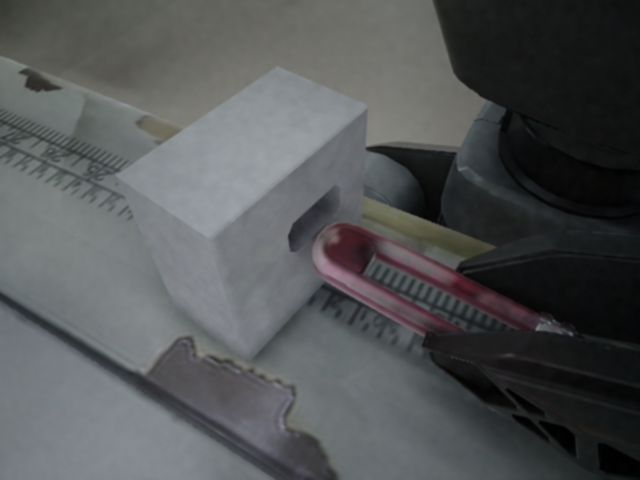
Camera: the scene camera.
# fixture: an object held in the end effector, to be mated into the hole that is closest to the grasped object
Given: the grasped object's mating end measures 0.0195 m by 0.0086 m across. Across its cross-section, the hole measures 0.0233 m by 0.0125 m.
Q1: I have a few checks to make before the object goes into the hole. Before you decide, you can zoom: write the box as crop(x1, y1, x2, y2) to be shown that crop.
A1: crop(230, 180, 500, 450)
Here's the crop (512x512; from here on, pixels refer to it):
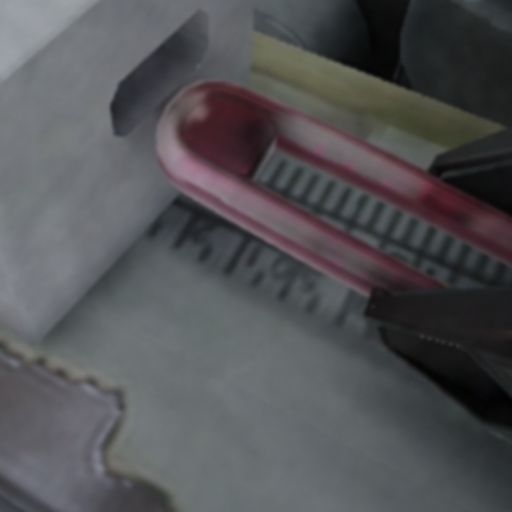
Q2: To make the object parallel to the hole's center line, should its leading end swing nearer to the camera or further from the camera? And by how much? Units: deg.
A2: 9 deg further
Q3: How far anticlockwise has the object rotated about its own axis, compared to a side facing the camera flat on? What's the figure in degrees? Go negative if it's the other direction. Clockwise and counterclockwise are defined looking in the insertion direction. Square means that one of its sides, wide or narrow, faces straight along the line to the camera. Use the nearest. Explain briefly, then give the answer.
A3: Across its leading end, its midline runs from (148, 140) to (186, 86)
Square to the camera, that would run from (150, 145) to (184, 80)
So it's rolled about 27° clockwise
Final answer: -27
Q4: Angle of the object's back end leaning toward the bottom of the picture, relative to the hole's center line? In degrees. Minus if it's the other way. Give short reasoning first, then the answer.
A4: Leading end at (167, 113)
50 mm back along its center line: (473, 273)
If it were straight, that would be at (463, 289)
The difference has a component of 18.6 px toward the top of the picture
At about 7.39 px/mm, that's 18.6 / 7.39 = 2.5 mm
Its back end leans asin(2.5 / 50) = 3° that way, so its leading end points toward the bottom of the picture
Final answer: -3
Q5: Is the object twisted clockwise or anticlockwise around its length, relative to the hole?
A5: Anticlockwise
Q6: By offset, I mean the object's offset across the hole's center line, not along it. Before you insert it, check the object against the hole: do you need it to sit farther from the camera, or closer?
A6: Closer
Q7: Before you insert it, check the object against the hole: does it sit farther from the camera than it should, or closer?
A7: Farther
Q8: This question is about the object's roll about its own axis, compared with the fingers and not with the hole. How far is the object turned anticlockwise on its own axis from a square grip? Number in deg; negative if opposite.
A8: 6
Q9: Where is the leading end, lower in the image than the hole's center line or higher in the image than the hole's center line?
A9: Lower
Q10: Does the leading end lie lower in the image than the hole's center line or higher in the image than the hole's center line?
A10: Lower
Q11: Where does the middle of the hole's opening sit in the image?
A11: (162, 73)
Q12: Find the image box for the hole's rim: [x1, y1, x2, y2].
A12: [109, 10, 208, 136]
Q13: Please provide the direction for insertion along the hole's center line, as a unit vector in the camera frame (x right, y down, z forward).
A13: [-0.78, -0.46, 0.42]
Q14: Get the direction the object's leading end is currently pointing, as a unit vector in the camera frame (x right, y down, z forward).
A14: [-0.85, -0.44, 0.28]
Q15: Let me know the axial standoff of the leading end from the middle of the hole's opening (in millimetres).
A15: 2.3
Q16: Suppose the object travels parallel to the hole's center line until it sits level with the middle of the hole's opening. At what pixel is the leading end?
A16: (156, 106)
